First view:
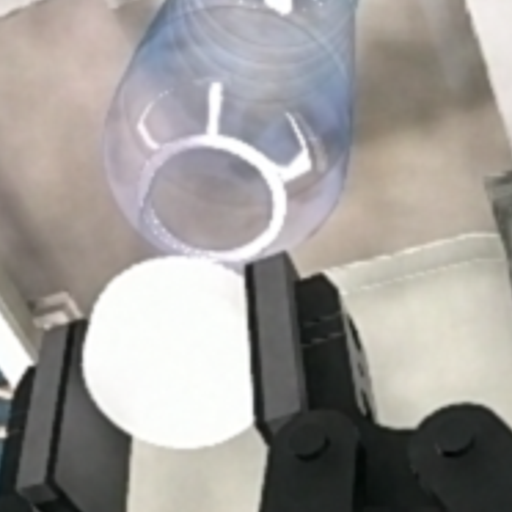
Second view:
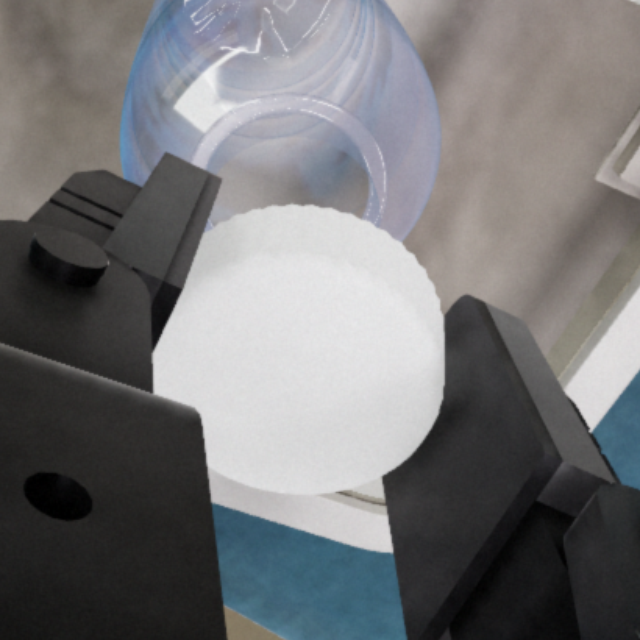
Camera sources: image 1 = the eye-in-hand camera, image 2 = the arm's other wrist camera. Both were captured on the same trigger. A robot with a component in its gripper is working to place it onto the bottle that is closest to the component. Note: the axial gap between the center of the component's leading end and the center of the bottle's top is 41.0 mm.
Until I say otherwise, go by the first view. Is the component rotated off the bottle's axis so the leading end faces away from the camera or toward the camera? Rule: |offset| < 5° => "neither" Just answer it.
Away
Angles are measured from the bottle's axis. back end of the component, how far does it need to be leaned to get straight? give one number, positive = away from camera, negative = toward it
+9°
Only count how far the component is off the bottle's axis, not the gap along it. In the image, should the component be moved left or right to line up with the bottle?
Left
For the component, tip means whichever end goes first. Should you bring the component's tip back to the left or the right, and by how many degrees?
The right, 3°
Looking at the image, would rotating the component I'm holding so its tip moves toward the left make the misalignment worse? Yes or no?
Yes
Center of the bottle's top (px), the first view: (210, 202)
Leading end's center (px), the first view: (183, 338)
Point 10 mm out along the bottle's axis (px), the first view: (202, 230)
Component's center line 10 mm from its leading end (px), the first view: (177, 371)
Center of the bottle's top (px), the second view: (287, 194)
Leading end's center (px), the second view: (300, 329)
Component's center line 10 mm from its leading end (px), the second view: (292, 383)
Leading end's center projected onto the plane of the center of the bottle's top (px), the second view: (282, 183)
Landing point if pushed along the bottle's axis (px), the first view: (219, 205)
